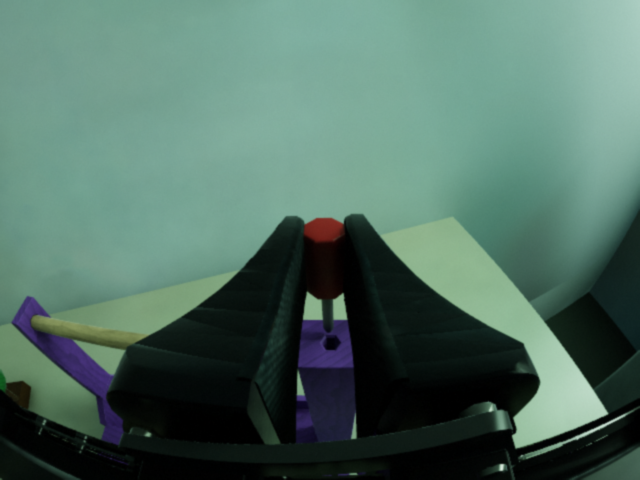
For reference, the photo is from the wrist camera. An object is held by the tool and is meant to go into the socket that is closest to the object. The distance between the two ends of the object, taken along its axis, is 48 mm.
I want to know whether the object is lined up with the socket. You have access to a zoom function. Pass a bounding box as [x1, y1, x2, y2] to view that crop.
[290, 280, 390, 380]
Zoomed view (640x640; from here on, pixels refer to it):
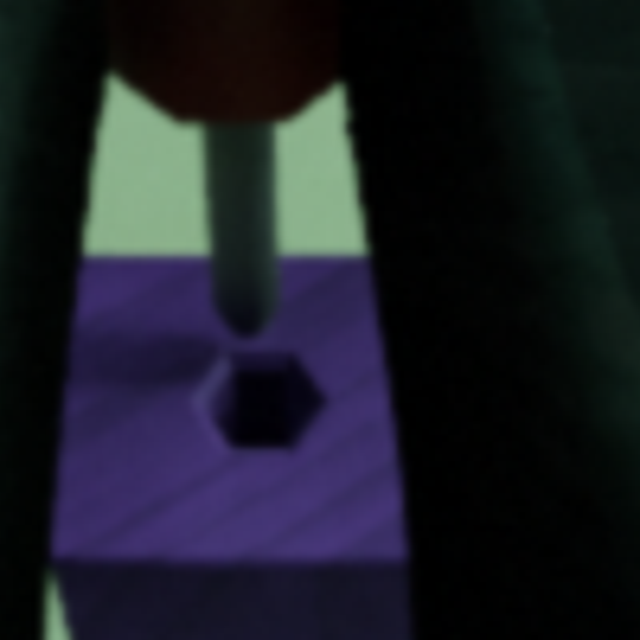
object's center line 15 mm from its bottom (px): (240, 162)
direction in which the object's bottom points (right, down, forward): [0.05, 0.81, 0.58]
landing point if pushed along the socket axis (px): (248, 342)
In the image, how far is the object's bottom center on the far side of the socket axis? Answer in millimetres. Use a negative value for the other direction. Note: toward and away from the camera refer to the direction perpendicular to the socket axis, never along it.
4
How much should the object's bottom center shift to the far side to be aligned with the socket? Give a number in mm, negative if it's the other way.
-4
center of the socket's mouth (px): (257, 401)
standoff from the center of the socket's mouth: 2 mm
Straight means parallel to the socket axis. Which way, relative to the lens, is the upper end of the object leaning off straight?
Away from the lens
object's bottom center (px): (247, 326)
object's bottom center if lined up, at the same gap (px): (256, 385)
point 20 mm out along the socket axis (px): (247, 213)
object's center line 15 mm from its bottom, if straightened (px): (239, 183)
